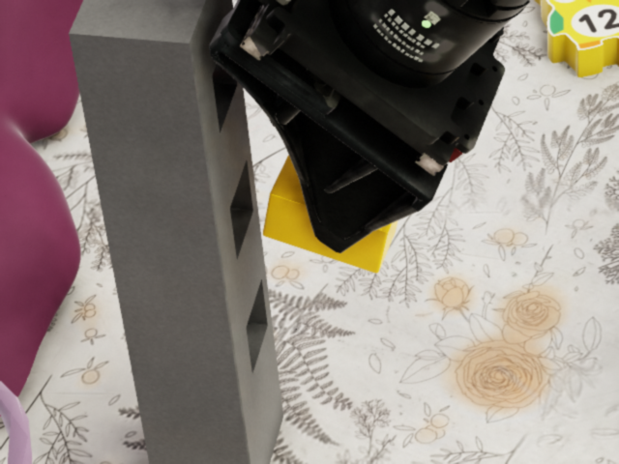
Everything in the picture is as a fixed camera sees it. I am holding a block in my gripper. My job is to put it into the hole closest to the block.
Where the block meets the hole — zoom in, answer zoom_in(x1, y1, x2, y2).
zoom_in(230, 90, 450, 310)
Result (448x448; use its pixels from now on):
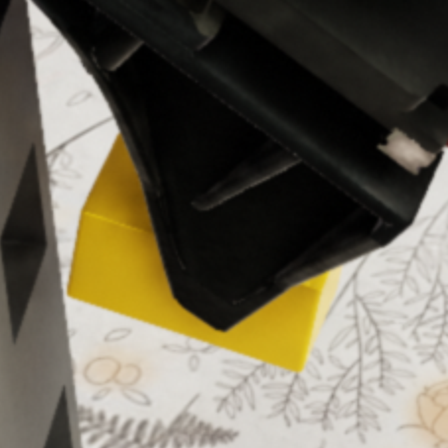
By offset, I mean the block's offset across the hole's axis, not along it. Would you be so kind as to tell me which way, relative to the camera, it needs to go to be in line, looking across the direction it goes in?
Toward the camera
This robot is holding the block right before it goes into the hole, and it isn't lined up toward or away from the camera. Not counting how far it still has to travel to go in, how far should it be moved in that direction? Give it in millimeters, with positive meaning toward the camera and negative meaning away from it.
+3 mm
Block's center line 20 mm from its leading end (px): (187, 243)
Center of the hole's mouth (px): (23, 243)
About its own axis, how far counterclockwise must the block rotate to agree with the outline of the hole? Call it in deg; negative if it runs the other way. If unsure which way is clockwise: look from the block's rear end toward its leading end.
1
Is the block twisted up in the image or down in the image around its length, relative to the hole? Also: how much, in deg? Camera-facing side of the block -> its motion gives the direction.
Up, 1°
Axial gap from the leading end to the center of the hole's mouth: 12 mm
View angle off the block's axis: 82°
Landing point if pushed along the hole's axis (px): (31, 206)
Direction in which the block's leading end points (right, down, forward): [-0.94, -0.31, 0.12]
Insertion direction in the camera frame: [-0.97, -0.10, 0.20]
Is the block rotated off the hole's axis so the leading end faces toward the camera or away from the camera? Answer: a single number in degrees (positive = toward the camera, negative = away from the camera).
5
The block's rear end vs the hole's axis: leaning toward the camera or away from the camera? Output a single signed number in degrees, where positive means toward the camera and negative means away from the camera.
-5
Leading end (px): (91, 212)
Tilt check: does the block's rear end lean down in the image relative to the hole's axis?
Yes
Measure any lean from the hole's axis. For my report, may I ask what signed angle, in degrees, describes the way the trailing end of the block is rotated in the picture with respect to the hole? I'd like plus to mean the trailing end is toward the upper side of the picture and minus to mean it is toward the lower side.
-13°
